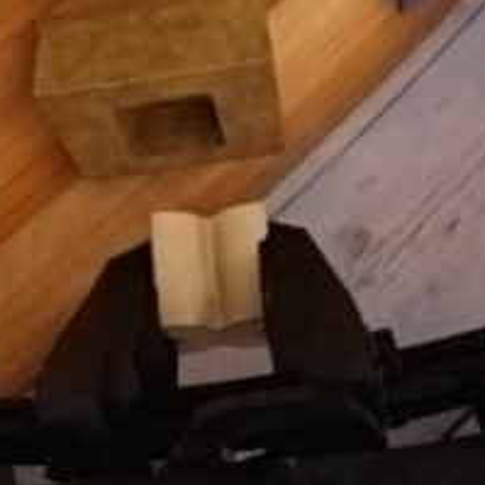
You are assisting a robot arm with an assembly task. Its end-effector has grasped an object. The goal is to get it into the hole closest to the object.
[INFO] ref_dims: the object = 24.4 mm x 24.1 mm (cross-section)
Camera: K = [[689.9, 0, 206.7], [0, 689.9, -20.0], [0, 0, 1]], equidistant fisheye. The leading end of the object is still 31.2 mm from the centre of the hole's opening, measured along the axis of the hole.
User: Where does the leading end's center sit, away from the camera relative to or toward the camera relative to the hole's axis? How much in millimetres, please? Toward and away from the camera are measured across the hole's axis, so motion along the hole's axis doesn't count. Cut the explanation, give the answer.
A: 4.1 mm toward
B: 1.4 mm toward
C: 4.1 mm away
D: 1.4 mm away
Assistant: A
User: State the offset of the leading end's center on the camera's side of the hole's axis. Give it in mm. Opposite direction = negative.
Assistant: 4.1
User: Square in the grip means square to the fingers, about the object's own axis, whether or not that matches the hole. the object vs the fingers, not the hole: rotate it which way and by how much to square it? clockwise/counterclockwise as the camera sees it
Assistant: counterclockwise, 8°
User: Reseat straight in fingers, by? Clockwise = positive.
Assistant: -8°
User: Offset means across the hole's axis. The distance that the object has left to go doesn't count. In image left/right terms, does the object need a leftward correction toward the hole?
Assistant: Yes
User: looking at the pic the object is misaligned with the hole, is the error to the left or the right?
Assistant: to the right
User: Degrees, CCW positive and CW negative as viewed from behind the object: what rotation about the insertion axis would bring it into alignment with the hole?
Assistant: 7°
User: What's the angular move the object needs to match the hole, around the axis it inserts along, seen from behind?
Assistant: 7 degrees counterclockwise
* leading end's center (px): [208, 230]
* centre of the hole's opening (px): [170, 128]
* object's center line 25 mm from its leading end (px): [219, 335]
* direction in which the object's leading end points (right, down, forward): [-0.10, -0.70, 0.71]
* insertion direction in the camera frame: [-0.08, -0.70, 0.71]
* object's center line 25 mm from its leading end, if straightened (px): [218, 335]
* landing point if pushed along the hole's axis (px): [198, 117]
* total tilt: 1 degree
